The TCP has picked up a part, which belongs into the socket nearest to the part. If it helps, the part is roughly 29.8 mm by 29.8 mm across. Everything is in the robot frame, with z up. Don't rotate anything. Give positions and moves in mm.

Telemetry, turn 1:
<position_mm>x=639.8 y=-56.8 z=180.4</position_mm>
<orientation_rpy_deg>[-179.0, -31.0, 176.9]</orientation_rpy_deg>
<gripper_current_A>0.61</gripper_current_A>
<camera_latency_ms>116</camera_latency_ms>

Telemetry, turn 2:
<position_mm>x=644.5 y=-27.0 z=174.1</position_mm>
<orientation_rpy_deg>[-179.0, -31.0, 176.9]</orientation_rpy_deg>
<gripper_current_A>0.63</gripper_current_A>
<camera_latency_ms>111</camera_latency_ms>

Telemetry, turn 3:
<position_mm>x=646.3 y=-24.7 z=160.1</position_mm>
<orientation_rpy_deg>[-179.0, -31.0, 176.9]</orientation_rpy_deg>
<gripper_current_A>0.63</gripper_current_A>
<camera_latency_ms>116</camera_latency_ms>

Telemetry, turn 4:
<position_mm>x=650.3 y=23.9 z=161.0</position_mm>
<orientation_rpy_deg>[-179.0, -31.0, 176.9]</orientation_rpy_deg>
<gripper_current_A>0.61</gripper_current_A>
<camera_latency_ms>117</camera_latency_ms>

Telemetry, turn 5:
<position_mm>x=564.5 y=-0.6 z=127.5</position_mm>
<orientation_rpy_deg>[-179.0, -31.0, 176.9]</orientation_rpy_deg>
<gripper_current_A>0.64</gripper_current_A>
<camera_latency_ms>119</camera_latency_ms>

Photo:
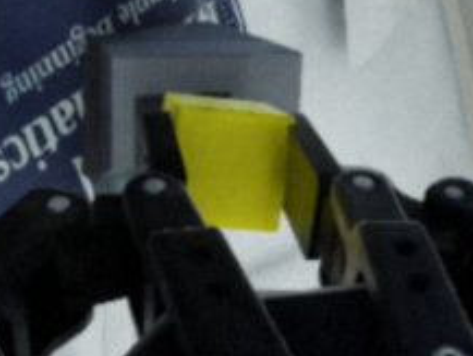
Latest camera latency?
119 ms
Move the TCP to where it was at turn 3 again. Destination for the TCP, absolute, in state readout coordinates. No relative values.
x=646.3 y=-24.7 z=160.1
